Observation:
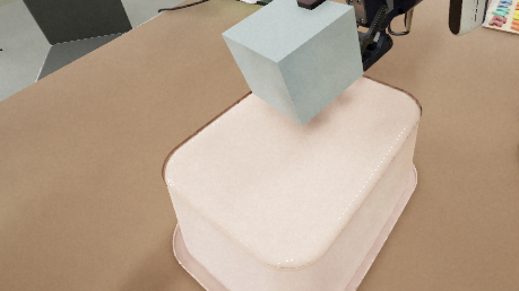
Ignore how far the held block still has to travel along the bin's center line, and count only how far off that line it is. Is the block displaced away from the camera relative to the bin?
Yes

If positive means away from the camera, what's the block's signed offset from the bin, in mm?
+31.9 mm

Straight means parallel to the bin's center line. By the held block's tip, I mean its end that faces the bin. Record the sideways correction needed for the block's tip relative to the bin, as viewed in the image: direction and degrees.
Left, 14.6°

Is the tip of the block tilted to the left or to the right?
The tip is tilted to the right.

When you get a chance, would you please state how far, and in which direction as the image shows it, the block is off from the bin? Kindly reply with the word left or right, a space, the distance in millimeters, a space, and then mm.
right 4.6 mm

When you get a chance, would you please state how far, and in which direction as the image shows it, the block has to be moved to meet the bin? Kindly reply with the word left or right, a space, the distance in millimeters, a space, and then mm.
left 4.6 mm

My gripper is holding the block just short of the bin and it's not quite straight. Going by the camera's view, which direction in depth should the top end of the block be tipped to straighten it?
Away from the camera

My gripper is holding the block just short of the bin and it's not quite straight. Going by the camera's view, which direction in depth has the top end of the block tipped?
Toward the camera

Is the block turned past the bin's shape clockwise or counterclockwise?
clockwise

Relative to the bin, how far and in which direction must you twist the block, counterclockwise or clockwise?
Twist it 12.3° counterclockwise.
